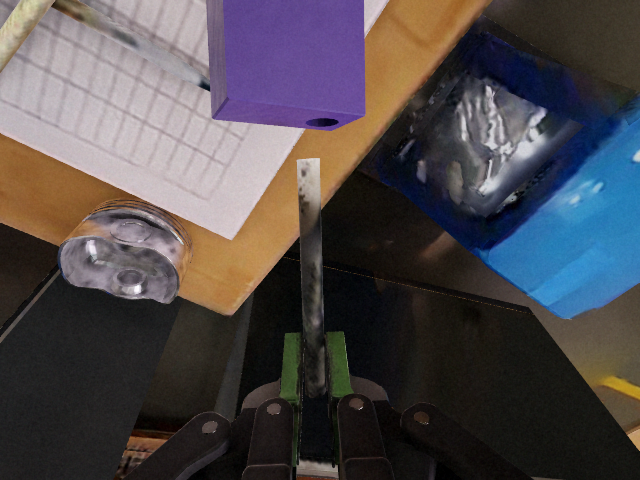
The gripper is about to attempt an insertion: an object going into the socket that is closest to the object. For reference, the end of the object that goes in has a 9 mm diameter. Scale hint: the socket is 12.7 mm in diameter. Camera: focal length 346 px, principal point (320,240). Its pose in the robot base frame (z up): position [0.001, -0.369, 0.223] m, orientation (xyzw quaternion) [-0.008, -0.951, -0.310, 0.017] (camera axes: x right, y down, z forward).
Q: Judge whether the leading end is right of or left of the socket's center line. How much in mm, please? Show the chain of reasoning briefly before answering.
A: Leading end at (308,158), socket at (322,122)
Gap along the axis ≈ 13.2 mm
Pushed straight in, it lands at (307,124)
Its miss has a component of 14.9 px left
Scale that way ≈ 2.6 px/mm
Offset = 14.9 / 2.6 = 5.7 mm
So: left, 5.7 mm
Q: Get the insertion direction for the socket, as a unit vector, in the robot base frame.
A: [0.00, -0.85, -0.52]
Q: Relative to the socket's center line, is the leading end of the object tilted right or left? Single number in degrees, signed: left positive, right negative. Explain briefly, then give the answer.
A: Leading end at (308,158)
50 mm back along its center line: (312,282)
If it were straight, that would be at (311,284)
The difference has a component of 0.7 px right
At about 2.45 px/mm, that's 0.7 / 2.45 = 0.3 mm
Its back end leans asin(0.3 / 50) = 0° that way
So: 0
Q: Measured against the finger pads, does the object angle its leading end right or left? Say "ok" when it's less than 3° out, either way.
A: ok
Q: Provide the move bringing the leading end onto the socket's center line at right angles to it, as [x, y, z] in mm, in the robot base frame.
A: [-5.7, -1.0, 1.7]
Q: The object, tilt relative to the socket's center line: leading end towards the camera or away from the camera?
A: towards
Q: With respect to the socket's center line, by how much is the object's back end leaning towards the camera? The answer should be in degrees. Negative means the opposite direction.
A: -5
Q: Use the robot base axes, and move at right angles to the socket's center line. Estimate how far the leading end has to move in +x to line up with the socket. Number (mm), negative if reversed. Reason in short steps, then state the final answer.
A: Move right ≈ 5.7 mm, along [-1.00, -0.01, 0.02]
Move away from the camera ≈ -1.8 mm, along [-0.02, 0.52, -0.85]
x: 5.7 × -1.0 + -1.8 × -0.02 = -5.7 mm
So: -5.7
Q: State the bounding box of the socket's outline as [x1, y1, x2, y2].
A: [305, 118, 338, 126]
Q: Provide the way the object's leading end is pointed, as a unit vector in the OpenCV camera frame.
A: [-0.03, -0.98, -0.17]
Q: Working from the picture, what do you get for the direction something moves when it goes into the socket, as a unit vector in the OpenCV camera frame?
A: [-0.02, -1.00, -0.08]
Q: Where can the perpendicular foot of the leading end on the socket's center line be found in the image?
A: (322,157)
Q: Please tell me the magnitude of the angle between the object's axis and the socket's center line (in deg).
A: 5°
